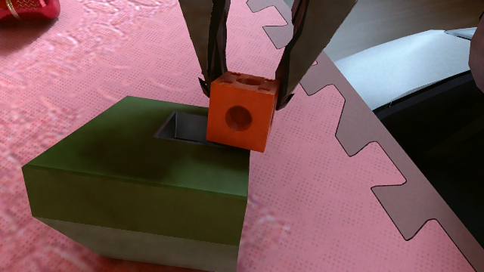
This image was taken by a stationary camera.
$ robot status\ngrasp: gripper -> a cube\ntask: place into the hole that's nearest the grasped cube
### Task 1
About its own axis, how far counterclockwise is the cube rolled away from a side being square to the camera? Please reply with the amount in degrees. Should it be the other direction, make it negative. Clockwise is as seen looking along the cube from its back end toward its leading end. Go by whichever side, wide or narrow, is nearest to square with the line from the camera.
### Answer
-9.1
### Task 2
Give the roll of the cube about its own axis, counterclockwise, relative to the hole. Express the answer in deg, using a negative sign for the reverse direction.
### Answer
-9.4
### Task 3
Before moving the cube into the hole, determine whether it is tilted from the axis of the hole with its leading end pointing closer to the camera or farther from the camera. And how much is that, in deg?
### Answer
0.5° farther
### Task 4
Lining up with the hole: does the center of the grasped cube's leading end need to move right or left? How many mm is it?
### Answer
16 mm left
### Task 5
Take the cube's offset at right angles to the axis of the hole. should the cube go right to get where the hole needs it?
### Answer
no
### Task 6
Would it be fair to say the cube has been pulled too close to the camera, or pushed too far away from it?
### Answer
pulled
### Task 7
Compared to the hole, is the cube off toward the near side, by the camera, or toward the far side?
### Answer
Toward the near side, 7 mm.
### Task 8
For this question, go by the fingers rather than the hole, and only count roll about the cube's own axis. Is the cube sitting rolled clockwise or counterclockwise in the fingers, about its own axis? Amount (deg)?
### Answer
9.7° clockwise
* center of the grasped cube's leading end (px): (240, 135)
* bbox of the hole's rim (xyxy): [157, 112, 233, 146]
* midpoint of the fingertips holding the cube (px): (247, 113)
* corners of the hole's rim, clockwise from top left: (176, 112), (233, 120), (227, 146), (157, 136)
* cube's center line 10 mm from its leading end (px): (244, 109)
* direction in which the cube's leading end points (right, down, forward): [-0.13, 0.89, 0.43]
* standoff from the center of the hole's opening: 2 mm
